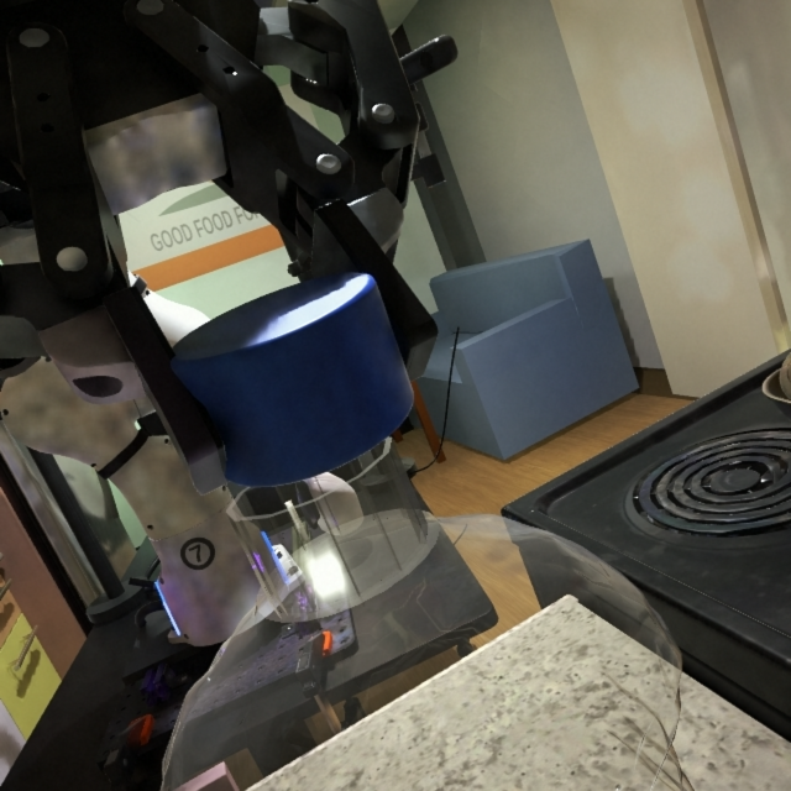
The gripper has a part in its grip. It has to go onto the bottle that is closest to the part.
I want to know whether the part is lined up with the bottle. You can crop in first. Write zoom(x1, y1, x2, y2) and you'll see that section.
zoom(100, 250, 450, 600)
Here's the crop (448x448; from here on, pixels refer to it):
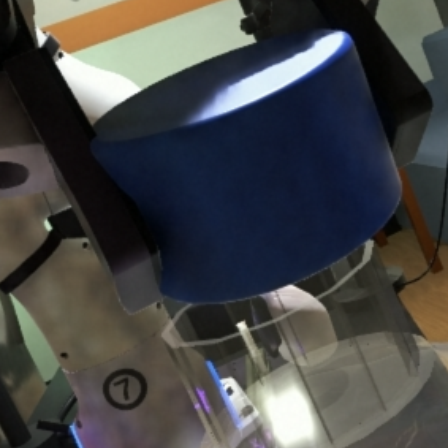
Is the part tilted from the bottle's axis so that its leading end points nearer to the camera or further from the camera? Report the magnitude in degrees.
further, 10°
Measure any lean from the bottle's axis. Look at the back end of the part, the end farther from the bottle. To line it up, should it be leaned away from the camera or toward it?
Away
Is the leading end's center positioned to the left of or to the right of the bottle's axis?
right
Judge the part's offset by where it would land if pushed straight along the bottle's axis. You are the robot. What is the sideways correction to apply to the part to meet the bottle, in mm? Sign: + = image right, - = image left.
-5.1 mm
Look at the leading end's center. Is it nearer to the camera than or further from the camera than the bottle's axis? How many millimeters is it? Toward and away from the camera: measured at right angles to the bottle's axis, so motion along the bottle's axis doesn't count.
further, 1.9 mm
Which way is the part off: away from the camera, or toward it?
away
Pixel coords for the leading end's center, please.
(279, 231)
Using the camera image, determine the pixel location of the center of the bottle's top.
(269, 287)
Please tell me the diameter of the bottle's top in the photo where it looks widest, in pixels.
231 px
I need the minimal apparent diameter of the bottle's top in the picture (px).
60 px
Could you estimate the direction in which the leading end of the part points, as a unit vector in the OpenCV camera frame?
[0.32, 0.87, 0.37]
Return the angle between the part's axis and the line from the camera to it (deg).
68°
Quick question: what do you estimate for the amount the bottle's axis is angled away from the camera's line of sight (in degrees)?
75°
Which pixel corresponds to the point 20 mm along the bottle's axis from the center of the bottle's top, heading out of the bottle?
(217, 172)
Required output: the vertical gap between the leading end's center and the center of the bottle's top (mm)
7.2 mm
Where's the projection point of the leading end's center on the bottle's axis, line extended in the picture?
(250, 246)
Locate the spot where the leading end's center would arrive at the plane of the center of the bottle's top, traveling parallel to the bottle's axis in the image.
(297, 271)
